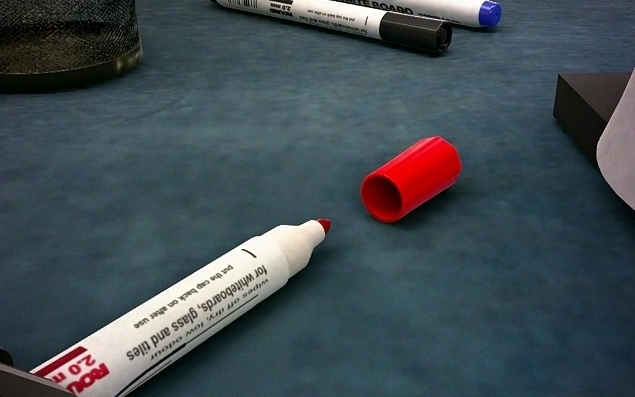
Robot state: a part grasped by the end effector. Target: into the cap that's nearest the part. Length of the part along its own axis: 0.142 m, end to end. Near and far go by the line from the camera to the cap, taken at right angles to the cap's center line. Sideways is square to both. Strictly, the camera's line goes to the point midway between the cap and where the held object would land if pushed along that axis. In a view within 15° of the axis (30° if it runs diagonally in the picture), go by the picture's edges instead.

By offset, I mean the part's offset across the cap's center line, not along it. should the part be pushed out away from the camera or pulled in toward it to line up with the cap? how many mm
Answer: pulled in toward the camera, 5.0 mm
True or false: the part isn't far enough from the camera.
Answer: False
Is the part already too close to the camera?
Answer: No
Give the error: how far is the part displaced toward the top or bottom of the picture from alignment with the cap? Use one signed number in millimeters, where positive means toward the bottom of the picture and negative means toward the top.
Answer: -2.5 mm
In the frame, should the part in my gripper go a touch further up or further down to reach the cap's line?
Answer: down
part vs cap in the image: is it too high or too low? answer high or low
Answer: high
